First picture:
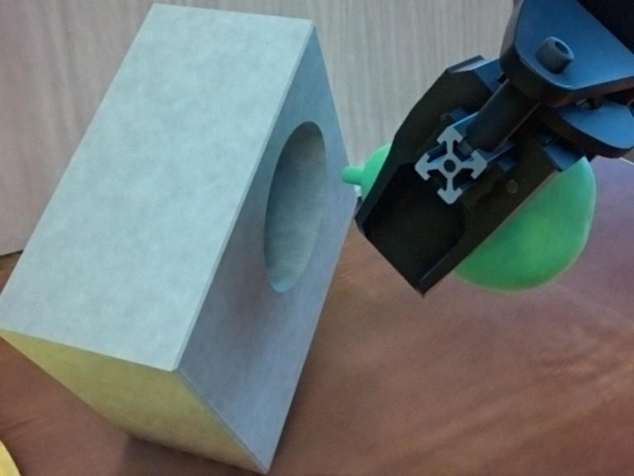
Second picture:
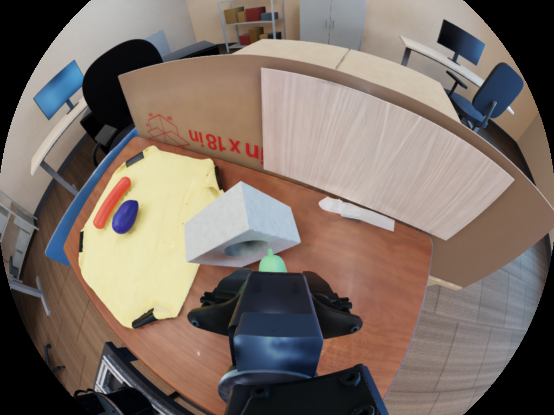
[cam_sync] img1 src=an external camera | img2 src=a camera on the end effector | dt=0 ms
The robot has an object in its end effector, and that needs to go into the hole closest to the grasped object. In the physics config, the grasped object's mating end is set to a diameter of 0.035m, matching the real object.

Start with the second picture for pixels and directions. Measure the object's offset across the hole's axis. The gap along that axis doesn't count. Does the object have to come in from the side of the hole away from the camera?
No

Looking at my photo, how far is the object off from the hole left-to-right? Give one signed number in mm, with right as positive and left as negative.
+20 mm

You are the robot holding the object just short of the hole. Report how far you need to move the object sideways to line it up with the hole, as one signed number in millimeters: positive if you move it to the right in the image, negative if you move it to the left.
-20 mm

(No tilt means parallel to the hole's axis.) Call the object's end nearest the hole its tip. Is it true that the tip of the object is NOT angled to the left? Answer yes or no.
yes

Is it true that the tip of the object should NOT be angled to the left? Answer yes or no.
no

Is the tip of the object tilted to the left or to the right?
The tip is tilted to the right.
